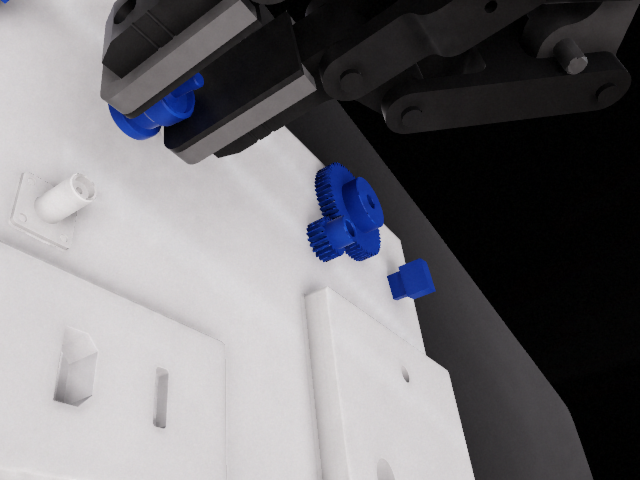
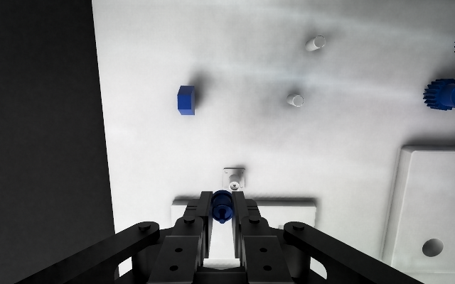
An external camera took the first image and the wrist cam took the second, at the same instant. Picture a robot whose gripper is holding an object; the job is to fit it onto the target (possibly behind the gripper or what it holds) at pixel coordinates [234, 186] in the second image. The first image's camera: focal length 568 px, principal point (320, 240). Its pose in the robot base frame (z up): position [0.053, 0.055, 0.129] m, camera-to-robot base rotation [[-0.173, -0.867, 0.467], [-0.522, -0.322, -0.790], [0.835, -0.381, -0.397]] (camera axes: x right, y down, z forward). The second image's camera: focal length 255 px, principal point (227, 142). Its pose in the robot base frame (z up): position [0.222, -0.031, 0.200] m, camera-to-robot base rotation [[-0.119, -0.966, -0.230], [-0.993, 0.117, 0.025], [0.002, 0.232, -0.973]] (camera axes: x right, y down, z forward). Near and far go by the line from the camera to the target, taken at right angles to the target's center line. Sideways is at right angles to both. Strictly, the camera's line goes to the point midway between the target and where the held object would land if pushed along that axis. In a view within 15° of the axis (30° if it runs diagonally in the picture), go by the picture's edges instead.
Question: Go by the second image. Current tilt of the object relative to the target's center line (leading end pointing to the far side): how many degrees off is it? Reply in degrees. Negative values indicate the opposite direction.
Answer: -9.5
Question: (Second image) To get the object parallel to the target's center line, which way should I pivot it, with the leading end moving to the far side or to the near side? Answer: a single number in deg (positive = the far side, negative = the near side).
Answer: +9.5
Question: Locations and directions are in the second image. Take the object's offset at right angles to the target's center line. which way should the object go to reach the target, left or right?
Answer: right
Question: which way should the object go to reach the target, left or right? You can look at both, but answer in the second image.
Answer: right
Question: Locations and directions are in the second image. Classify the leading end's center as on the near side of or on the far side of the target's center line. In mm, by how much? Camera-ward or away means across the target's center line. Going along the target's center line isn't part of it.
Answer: 3.3 mm to the near side
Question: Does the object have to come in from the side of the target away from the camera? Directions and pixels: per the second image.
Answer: No
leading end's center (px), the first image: (131, 112)
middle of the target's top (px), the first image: (84, 187)
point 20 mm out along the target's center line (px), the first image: (138, 153)
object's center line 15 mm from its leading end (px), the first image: (177, 89)
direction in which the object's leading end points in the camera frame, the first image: [-0.85, 0.23, 0.47]
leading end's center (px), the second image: (222, 198)
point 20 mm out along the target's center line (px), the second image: (235, 198)
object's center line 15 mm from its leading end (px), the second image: (222, 213)
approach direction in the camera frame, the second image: [0.00, -0.23, 0.97]
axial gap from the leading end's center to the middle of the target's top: 26.7 mm
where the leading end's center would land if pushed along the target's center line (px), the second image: (223, 182)
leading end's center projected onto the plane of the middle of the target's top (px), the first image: (57, 161)
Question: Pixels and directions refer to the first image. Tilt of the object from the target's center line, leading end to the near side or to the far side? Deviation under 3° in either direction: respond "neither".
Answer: far side
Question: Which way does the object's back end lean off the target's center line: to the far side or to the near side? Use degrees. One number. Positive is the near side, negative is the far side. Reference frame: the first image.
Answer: +7.6
